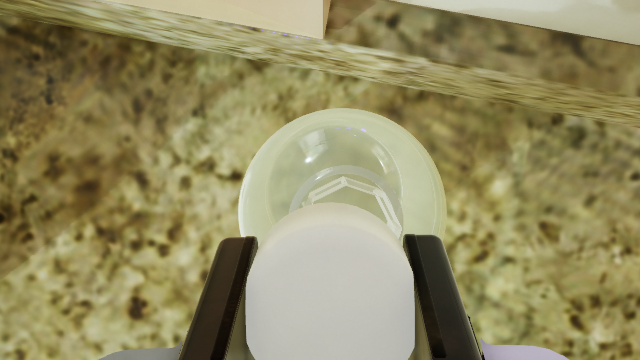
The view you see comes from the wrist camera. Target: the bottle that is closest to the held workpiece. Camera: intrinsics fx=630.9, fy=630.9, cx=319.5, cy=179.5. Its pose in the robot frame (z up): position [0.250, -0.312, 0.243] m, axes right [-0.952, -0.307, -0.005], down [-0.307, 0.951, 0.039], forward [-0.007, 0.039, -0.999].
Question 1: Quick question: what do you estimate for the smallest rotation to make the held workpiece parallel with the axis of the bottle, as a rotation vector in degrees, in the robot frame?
[5, 1, 0]

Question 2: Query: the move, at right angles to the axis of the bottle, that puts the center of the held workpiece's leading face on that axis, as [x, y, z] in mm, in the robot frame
[-2.2, -6.6, 0.0]

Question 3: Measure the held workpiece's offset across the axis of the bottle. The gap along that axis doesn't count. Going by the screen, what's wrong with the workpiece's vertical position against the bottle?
It's low

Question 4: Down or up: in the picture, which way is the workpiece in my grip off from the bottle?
down

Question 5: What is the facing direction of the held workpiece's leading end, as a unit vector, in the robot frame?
[0.02, -0.09, -1.00]

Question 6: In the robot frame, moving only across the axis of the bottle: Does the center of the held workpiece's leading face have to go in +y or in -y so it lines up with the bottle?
-y

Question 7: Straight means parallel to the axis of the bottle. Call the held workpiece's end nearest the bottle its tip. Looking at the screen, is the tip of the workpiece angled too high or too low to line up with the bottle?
Too high

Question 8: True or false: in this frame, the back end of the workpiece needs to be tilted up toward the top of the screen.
True

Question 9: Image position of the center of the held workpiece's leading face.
(330, 280)

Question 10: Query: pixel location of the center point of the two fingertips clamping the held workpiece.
(331, 286)

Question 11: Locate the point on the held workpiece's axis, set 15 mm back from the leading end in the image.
(331, 308)

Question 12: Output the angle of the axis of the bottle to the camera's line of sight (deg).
7°

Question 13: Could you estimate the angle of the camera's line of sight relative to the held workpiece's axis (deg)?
17°

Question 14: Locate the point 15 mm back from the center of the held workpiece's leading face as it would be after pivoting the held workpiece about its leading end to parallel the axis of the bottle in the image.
(331, 299)

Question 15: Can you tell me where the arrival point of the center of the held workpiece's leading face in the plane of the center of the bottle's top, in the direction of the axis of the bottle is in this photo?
(329, 258)

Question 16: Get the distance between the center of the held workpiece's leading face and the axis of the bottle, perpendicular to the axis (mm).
7 mm
